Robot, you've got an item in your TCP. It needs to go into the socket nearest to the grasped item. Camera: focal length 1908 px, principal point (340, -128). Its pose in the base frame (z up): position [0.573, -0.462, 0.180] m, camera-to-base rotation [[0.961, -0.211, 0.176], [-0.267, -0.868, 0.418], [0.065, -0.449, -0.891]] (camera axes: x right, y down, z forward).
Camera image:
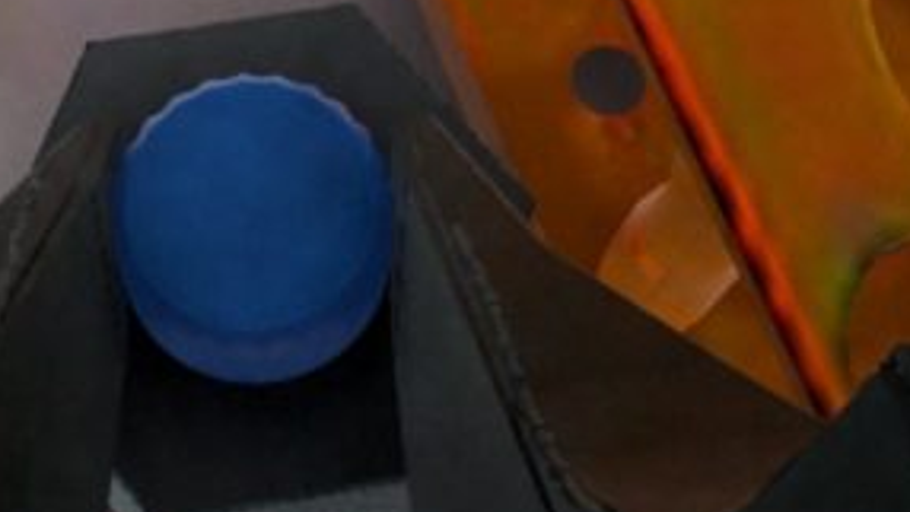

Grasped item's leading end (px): (256, 245)
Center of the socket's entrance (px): (261, 245)
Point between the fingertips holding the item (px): (250, 100)
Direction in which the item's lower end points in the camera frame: [-0.01, 0.43, 0.90]
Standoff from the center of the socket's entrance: 2.7 mm
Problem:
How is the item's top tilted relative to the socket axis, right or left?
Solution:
Left
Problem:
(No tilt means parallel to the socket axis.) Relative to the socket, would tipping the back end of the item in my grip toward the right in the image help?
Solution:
Yes
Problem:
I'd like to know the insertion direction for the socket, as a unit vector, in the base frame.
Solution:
[0.00, 0.00, -1.00]
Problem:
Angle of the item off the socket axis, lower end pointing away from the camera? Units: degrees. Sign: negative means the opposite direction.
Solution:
2
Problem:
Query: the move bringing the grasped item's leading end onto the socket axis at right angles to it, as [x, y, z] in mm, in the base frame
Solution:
[0.7, 0.7, 0.0]
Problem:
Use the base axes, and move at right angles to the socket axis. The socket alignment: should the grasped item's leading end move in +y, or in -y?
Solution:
+y
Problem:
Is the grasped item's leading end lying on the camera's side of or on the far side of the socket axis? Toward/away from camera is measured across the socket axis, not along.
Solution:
Camera's side
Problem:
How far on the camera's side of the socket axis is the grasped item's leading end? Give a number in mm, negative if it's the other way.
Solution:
0.8
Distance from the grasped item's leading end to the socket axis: 0.9 mm
